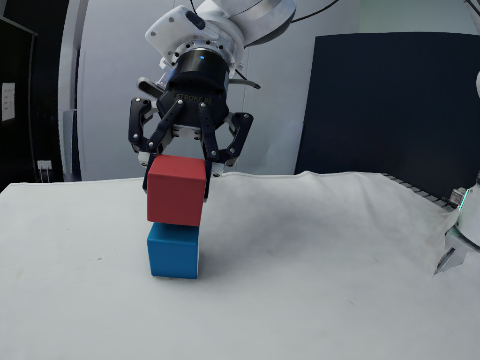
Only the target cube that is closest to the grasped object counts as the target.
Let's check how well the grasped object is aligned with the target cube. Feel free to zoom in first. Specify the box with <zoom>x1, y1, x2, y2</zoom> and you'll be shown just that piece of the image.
<zoom>110, 120, 260, 270</zoom>
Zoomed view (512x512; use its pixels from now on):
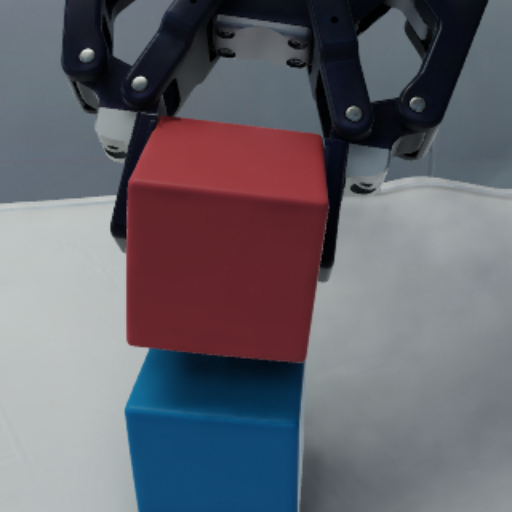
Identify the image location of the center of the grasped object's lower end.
[221, 308]
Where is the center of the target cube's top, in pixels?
[221, 367]
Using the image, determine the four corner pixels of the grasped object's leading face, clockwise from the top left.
[151, 258], [302, 274], [305, 366], [125, 348]
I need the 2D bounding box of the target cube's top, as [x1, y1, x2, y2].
[122, 319, 307, 423]
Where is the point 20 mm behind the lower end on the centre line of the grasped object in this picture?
[225, 249]
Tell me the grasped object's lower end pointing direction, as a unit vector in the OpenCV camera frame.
[-0.20, 0.90, 0.40]
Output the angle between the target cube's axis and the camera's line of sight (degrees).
57°
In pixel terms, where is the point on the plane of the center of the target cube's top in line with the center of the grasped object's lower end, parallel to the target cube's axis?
[222, 357]
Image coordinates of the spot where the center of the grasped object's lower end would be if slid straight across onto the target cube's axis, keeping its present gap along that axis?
[220, 317]
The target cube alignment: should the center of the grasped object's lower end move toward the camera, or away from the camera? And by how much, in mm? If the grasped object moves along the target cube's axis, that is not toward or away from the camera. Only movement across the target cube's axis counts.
Toward, 5.4 mm
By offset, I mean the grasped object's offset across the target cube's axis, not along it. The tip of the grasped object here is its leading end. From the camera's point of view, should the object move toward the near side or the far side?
Toward the near side.
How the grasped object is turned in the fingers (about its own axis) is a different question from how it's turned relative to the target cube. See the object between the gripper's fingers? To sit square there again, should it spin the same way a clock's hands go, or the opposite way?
It should spin the same way as a clock's hands, by 5°.
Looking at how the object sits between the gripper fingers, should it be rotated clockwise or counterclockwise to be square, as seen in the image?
Clockwise
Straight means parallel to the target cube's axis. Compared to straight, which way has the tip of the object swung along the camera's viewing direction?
Away from the camera
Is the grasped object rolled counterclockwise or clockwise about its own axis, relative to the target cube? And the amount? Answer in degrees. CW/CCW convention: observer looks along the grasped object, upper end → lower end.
Counterclockwise, 5°
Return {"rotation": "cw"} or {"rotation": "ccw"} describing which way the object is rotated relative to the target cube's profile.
{"rotation": "ccw"}
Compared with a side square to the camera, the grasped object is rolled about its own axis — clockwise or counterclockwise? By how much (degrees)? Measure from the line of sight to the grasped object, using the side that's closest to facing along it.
Clockwise, 2°
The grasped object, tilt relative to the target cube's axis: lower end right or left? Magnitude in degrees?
Left, 4°
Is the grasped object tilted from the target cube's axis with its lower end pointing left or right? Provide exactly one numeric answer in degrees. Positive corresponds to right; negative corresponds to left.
-4
